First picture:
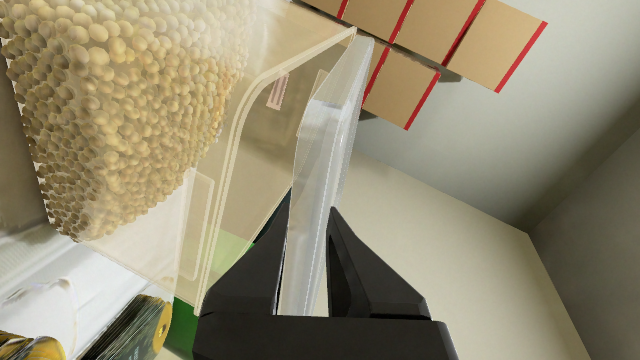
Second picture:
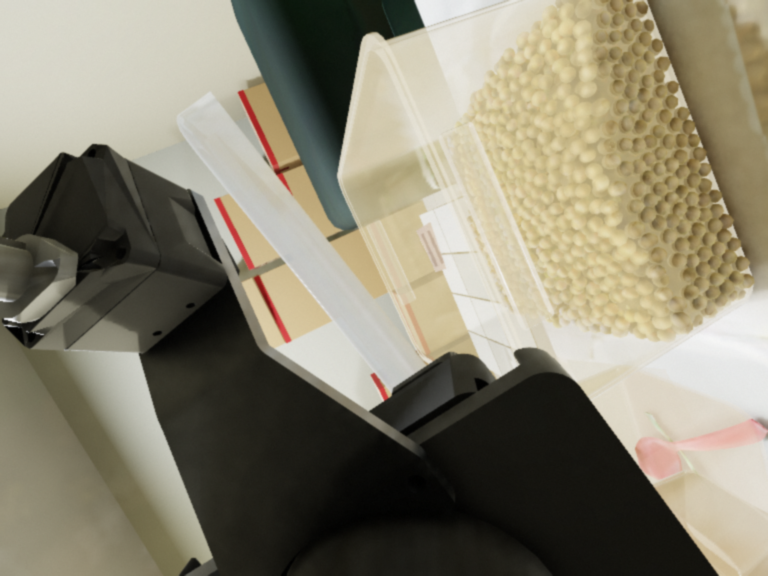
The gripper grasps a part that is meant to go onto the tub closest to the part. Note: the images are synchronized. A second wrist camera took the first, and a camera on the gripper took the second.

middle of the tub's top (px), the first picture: (288, 155)
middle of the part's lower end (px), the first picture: (322, 175)
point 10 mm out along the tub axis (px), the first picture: (297, 159)
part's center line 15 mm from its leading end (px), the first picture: (338, 179)
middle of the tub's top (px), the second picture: (404, 262)
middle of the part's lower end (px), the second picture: (359, 281)
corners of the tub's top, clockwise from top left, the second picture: (367, 8), (565, 456), (418, 357), (335, 179)
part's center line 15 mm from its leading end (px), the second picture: (343, 293)
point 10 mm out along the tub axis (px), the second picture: (393, 268)
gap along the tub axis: 39 mm
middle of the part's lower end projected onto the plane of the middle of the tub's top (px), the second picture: (403, 259)
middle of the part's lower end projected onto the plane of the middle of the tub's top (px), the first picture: (286, 157)

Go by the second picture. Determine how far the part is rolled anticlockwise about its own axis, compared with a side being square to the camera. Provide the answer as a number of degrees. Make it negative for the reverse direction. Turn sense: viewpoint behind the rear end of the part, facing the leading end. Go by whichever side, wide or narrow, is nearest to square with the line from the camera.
-3

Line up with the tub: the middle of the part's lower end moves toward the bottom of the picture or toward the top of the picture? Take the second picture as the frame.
down

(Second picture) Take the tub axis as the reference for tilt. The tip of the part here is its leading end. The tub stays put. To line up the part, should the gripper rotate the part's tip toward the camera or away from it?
Rotate the tip 6° away from the camera.
